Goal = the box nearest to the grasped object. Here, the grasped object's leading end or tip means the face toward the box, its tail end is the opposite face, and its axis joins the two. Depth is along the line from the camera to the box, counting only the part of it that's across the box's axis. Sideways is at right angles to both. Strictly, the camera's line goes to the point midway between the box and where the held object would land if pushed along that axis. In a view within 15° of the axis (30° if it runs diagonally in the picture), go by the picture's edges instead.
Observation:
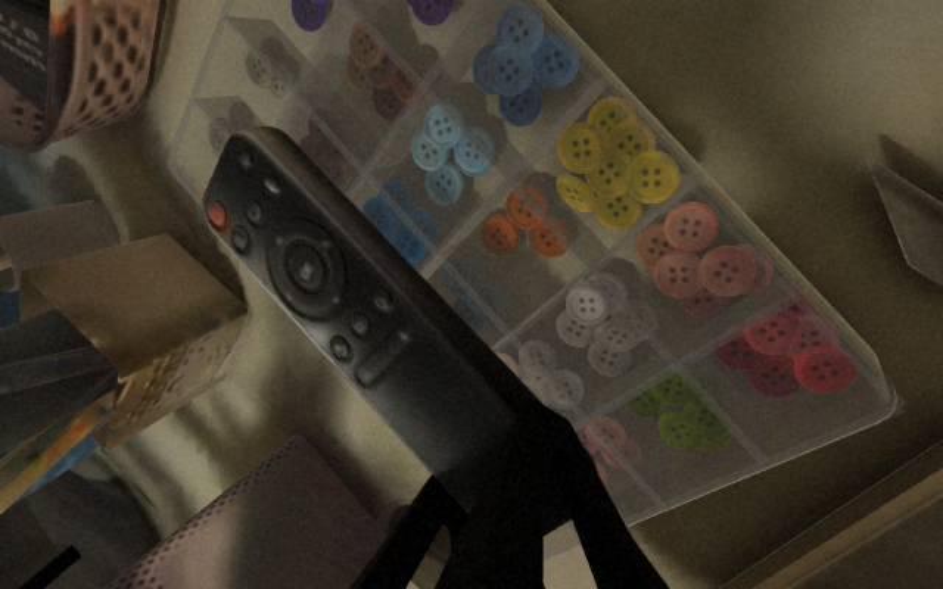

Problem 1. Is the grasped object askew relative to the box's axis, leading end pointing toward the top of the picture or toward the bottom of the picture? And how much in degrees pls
Down, 0.8°

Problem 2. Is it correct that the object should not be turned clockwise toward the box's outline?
No

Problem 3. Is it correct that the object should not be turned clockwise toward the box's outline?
No

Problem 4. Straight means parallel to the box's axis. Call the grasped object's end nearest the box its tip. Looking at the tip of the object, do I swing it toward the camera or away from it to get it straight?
Toward

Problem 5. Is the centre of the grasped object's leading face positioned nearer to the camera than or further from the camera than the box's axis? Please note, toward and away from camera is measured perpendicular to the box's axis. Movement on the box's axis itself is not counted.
Further

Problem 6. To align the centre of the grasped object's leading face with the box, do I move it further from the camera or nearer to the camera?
Nearer
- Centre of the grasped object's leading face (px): (403, 326)
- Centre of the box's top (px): (435, 255)
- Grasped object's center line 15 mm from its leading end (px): (374, 346)
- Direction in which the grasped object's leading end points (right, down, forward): [0.42, -0.32, 0.85]
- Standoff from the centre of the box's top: 4.1 mm
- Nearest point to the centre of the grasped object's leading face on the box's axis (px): (427, 259)
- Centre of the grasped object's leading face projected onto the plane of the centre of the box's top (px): (410, 321)
